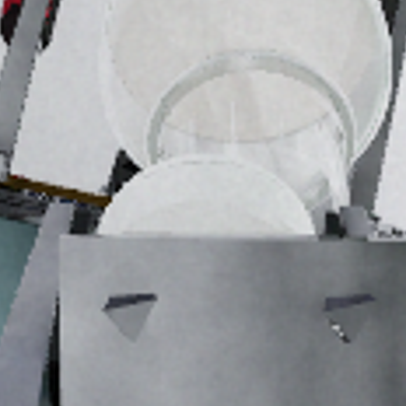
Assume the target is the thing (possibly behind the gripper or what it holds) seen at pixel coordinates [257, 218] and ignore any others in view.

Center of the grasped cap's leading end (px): (205, 253)
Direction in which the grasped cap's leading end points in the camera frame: [-0.07, -0.46, 0.89]
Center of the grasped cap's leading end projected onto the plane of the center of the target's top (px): (204, 228)

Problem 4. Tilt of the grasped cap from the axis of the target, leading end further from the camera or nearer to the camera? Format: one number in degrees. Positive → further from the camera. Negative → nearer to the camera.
+13.1

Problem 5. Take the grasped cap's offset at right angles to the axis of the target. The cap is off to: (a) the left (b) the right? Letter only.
a
